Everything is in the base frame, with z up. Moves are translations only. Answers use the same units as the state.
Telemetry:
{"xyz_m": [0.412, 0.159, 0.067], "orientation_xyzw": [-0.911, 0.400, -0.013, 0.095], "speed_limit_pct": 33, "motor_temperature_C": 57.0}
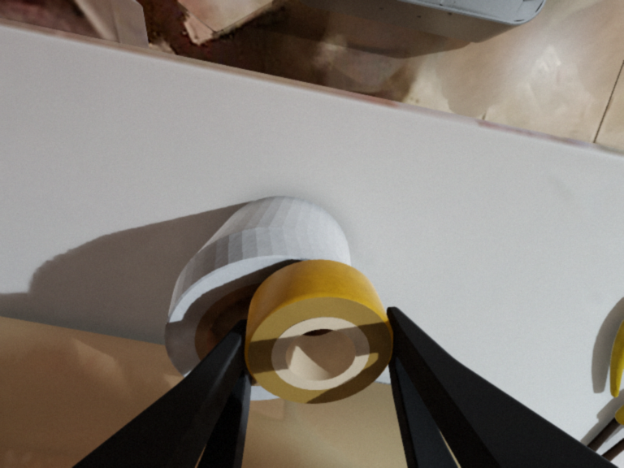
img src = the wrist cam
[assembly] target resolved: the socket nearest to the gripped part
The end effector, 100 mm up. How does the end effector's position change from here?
[0.000, 0.000, 0.100]
